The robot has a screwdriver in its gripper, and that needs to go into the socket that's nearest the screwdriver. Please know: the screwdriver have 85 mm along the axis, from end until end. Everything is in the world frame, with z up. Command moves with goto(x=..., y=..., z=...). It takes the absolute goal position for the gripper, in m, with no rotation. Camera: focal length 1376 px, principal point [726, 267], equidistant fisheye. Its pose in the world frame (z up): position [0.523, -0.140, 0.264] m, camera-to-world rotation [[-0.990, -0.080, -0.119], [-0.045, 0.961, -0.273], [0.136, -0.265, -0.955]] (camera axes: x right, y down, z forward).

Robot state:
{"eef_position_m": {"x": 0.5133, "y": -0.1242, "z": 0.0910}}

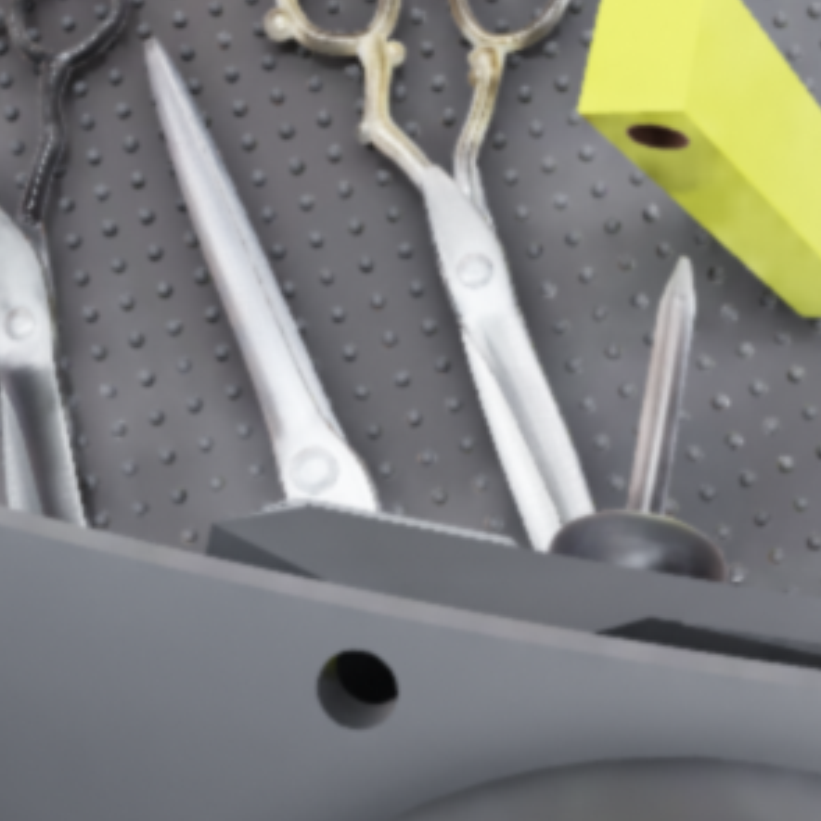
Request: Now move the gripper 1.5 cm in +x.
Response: goto(x=0.5283, y=-0.1242, z=0.0910)
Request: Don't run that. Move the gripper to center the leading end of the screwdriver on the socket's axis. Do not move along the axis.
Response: goto(x=0.5199, y=-0.1249, z=0.0909)
